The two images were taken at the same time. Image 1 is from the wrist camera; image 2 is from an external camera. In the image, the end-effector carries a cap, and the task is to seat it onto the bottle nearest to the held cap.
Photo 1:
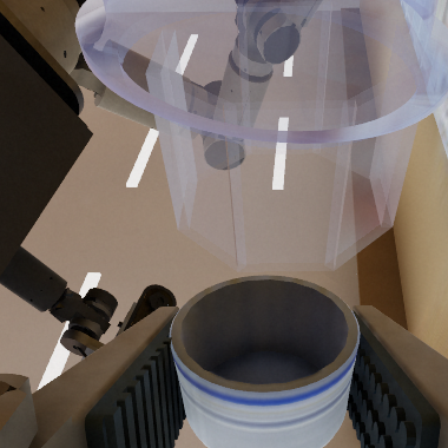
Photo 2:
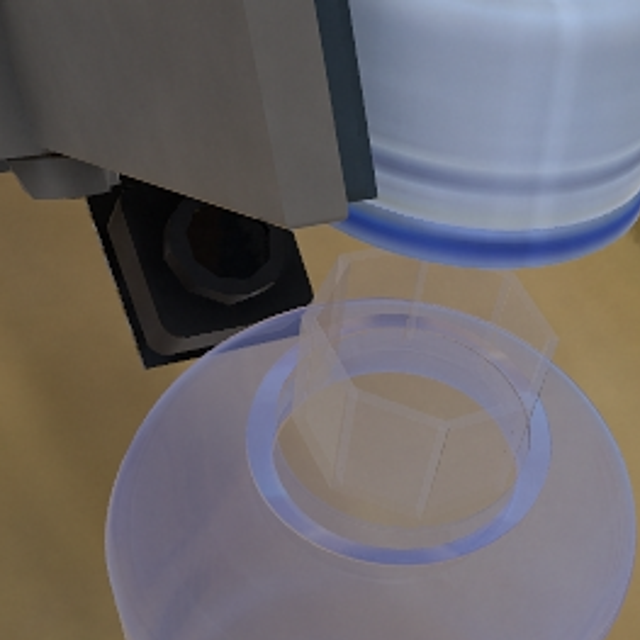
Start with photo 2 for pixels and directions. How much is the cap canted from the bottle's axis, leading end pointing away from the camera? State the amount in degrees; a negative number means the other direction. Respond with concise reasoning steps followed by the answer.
If it were straight, the cap would be seen about 52° from end-on
It's seen about 60° from end-on
Its rear end leans 60 - 52 = 8° further from the camera, so its leading end points nearer to the camera
So: -8
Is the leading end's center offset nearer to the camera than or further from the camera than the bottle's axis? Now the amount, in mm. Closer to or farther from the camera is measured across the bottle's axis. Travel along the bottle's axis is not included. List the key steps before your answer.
Photo 2: leading end at (461, 159), bottle at (437, 328)
Photo 1: leading end at (264, 325), bottle at (284, 202)
Let g be the gap along the axis, d the offset away from photo 2's camera, and s the offset to the right in photo 2
s ≈ -1.5 mm
In photo 2 it looks 15.3 mm out along the axis: 0.68 g + 0.73 d + 0.01 s = 15.3
In photo 1 it looks -3.3 mm across the axis (right is positive): 0.62 d + 0.79 s = -3.3
Solving: g = 26.2 mm, d = -3.4 mm
So: 3.4 mm nearer
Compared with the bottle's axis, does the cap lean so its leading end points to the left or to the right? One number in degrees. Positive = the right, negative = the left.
+6
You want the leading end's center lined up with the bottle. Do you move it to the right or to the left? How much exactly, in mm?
1.5 mm right
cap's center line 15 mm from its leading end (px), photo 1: (265, 383)
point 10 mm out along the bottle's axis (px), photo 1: (283, 261)
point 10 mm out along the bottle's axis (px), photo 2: (453, 265)
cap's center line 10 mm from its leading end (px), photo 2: (472, 53)
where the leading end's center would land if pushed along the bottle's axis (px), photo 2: (418, 347)
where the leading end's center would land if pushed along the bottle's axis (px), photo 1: (260, 194)
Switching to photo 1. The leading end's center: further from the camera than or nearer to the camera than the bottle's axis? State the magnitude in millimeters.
1.9 mm further
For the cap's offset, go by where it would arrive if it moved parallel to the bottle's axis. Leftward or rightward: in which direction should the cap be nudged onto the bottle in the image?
Rightward
